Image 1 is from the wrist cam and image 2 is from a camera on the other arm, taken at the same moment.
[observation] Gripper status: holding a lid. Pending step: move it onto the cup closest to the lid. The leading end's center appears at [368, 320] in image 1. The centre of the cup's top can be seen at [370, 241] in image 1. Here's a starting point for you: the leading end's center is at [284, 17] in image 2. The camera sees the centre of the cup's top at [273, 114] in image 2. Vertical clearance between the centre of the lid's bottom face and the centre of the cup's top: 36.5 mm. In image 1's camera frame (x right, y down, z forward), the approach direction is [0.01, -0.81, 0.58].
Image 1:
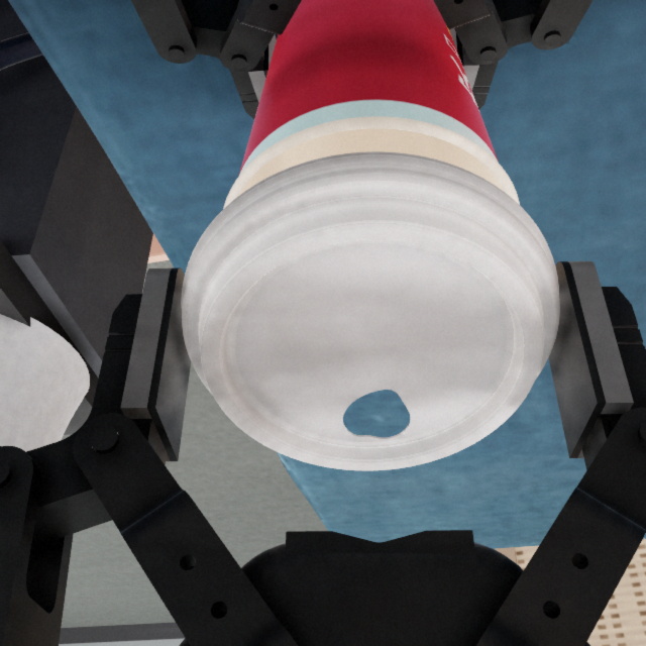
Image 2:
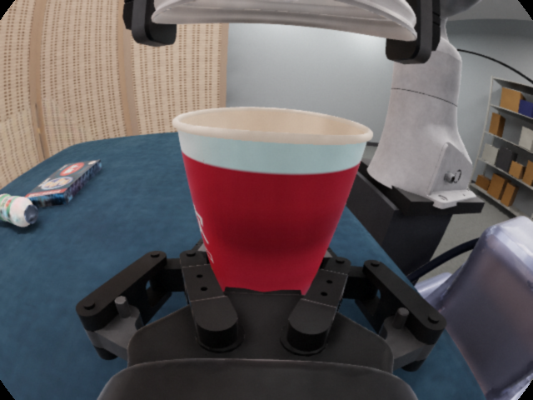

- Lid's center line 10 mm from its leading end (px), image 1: [369, 350]
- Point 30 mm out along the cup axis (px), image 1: [373, 332]
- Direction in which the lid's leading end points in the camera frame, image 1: [0.01, -0.65, 0.76]
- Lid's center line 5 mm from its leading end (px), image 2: [285, 3]
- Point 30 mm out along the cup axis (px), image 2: [277, 42]
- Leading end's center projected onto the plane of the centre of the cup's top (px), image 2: [278, 119]
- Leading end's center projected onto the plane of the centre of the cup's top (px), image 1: [364, 202]
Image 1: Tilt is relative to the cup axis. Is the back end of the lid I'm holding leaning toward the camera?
Yes.
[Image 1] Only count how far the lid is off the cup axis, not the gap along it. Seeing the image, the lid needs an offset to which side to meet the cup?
The right
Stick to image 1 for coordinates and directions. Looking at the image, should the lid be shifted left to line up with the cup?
No
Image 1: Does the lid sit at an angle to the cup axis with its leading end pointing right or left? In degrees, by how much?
Left, 1 degree
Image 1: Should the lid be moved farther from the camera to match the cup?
Yes
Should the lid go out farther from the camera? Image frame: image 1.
Yes
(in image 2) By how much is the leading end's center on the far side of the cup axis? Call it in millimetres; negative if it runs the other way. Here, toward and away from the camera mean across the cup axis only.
-14.3
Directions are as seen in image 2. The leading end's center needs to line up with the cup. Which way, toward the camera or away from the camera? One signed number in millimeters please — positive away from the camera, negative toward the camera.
14.3
